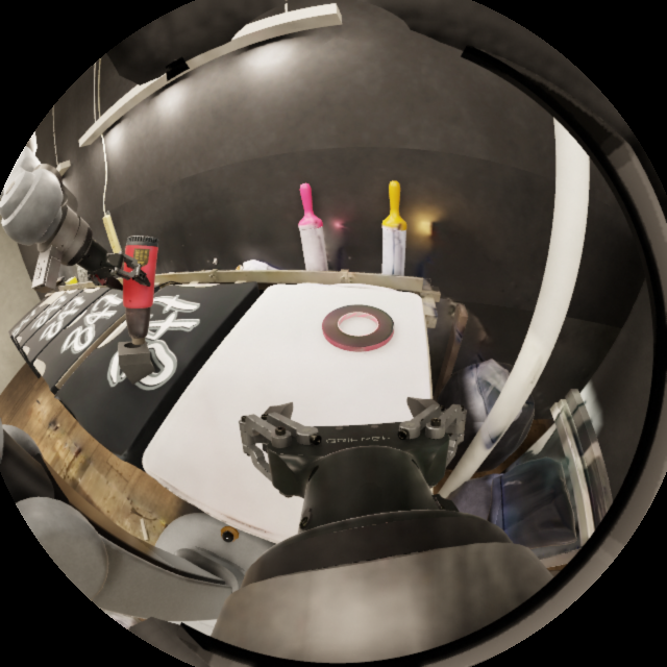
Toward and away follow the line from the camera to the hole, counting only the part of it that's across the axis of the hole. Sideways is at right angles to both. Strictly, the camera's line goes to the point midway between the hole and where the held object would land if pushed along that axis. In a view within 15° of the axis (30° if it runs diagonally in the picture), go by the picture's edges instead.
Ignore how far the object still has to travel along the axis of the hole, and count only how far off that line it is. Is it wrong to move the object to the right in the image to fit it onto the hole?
Yes
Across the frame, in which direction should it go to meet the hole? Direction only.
left
